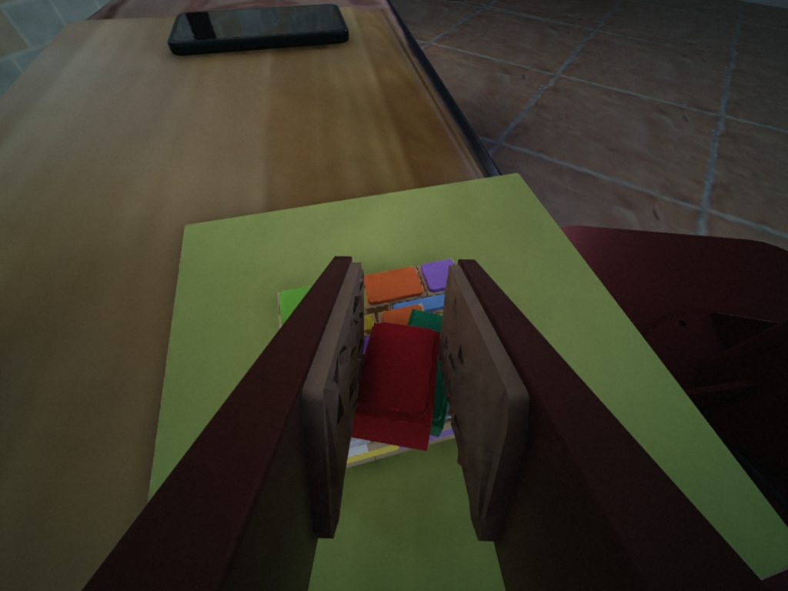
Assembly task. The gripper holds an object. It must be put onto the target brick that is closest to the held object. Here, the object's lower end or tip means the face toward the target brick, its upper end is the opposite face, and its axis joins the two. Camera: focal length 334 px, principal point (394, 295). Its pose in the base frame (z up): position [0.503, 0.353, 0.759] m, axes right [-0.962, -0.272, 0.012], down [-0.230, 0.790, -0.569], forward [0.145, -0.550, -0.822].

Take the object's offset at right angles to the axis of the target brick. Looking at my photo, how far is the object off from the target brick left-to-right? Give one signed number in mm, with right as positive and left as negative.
-5.7 mm

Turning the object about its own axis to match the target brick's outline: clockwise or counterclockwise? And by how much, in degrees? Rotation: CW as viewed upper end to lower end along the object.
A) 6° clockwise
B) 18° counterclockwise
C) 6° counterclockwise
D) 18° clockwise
A

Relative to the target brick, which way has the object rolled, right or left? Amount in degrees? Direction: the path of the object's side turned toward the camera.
6° right

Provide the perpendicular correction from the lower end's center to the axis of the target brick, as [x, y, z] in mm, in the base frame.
[-4.5, -13.9, 0.0]

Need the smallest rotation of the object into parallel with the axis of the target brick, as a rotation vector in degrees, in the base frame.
[-14, -4, 0]

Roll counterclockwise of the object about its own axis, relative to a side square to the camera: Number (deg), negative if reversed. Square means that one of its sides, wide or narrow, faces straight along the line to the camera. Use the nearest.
-8

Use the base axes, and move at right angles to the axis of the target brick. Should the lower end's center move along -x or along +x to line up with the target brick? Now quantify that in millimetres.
4.5 mm -x

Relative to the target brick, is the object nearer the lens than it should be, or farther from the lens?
Nearer

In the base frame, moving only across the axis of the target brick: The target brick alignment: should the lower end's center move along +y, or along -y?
-y

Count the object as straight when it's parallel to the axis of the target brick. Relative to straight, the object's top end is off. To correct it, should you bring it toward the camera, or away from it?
toward

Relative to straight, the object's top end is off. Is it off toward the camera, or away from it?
away

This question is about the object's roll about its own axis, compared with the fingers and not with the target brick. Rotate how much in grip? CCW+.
+9°

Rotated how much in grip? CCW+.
-9°
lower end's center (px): (397, 393)
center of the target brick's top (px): (426, 359)
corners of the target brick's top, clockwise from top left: (414, 308), (461, 319), (441, 421), (386, 405)
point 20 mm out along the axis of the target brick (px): (435, 321)
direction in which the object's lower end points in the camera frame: [-0.01, 0.76, 0.65]
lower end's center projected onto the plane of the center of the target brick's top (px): (396, 404)
